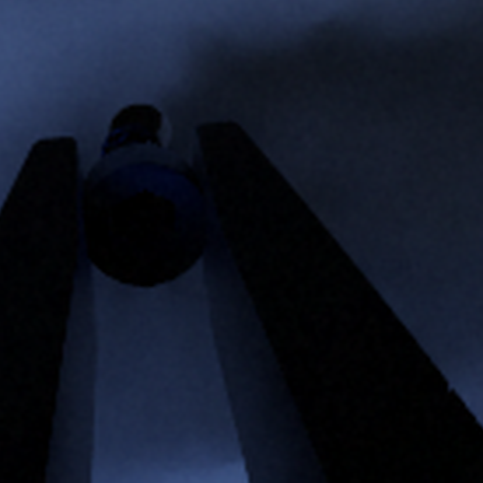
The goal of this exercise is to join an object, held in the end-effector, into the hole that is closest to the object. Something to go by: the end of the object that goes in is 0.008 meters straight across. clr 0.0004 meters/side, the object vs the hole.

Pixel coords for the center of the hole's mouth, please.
(140,134)

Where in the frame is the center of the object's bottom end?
(131,151)

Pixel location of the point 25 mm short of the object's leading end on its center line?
(143,215)

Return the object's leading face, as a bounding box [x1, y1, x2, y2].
[101, 121, 162, 181]

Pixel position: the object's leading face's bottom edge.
(131,181)

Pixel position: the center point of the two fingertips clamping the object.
(126,162)

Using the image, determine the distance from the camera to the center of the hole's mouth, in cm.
10.3 cm

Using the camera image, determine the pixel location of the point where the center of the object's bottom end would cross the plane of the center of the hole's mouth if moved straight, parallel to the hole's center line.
(128,135)

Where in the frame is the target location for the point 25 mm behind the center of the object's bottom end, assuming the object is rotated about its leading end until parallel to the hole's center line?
(141,207)

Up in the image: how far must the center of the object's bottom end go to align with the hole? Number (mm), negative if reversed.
+0.2
